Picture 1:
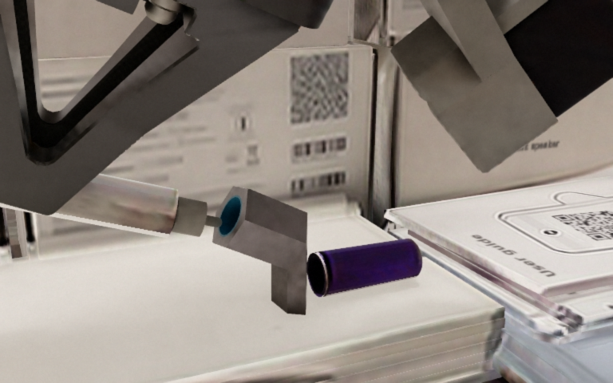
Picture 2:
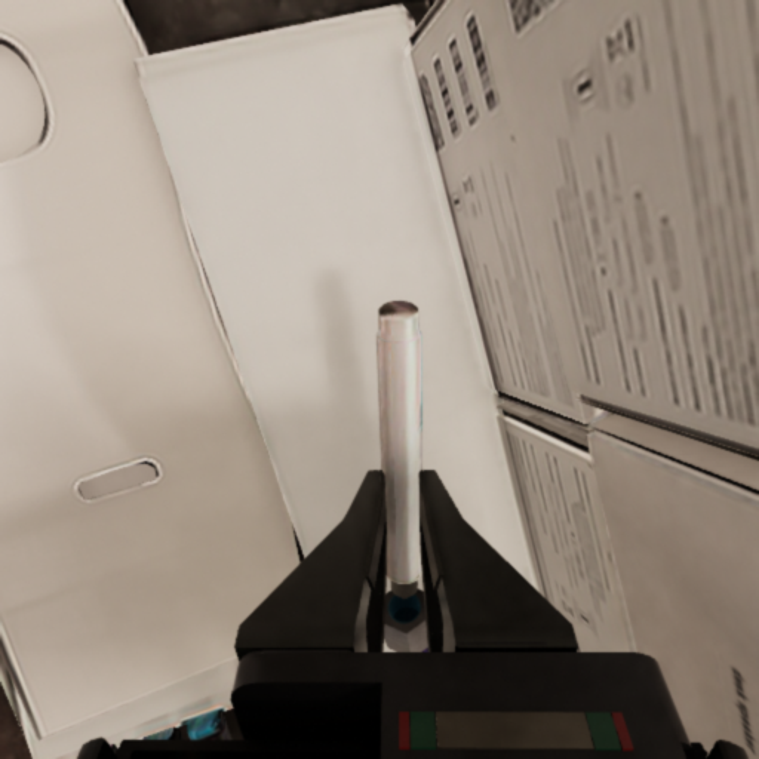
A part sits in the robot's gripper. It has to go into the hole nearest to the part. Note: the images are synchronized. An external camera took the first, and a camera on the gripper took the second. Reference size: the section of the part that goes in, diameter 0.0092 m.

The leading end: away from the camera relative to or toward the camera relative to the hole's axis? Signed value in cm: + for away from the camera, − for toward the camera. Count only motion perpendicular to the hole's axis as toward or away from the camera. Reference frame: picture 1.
0.2

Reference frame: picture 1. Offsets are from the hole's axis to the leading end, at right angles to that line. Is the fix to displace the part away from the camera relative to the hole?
No

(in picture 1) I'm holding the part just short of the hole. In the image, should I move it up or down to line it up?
up

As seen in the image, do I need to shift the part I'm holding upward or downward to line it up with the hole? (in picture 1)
upward

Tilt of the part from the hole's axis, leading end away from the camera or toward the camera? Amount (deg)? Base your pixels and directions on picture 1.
toward, 11°

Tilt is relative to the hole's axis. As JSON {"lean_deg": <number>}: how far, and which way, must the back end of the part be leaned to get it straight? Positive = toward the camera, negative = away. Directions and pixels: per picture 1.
{"lean_deg": 11}

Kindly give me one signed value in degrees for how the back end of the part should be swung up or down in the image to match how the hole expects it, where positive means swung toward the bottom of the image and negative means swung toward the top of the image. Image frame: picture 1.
-9°

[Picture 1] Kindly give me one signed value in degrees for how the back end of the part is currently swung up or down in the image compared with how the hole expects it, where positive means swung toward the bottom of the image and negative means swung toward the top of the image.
+9°
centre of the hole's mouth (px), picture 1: (229, 215)
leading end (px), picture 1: (221, 223)
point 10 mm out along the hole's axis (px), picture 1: (196, 203)
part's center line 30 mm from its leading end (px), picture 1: (106, 200)
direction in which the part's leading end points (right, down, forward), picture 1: [0.92, 0.20, 0.33]
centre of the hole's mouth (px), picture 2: (404, 607)
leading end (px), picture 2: (404, 597)
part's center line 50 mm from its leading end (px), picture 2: (402, 481)
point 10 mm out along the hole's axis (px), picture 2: (401, 592)
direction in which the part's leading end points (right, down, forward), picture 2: [0.04, 0.89, 0.45]
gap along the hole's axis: 0.1 cm
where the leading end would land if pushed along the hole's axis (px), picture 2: (404, 598)
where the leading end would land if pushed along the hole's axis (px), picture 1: (223, 223)
